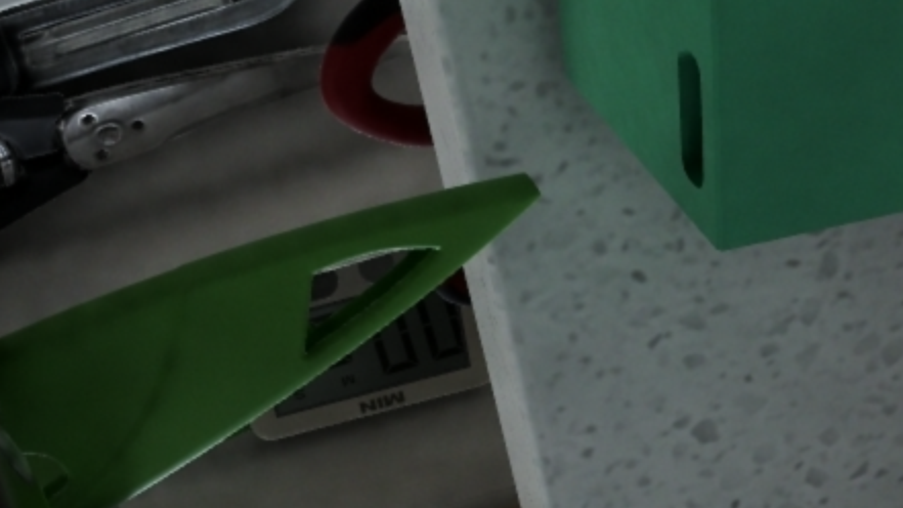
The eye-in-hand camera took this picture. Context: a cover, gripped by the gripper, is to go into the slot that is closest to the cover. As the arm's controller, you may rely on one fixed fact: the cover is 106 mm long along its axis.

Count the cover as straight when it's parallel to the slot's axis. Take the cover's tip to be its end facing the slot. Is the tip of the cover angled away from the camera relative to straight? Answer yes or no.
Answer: no
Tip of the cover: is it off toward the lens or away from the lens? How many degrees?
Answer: Toward the lens, 3°
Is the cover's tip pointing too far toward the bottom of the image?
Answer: No
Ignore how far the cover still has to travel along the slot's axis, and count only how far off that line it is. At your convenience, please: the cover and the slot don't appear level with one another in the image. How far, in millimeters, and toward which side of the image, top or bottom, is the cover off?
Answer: Toward the bottom, 3.2 mm
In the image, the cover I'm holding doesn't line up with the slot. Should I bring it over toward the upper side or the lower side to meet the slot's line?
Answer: upper
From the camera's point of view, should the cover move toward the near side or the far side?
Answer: Toward the far side.
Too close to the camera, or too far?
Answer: Too close.
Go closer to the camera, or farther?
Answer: Farther.
